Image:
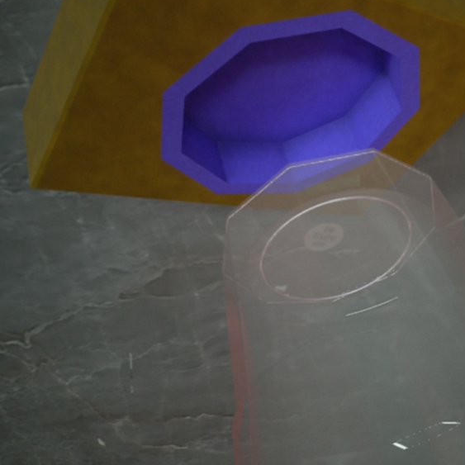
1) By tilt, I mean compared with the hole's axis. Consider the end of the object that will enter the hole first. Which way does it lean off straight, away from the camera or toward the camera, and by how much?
Away from the camera, 11.2°

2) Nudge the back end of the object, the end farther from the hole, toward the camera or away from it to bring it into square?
Away from it

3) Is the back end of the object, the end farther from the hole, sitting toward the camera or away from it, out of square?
Toward the camera

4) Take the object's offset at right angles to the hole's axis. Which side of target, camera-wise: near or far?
Far.

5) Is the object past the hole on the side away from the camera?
Yes

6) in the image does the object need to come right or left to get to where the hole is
right

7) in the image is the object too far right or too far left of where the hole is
too far left

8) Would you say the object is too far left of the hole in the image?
Yes
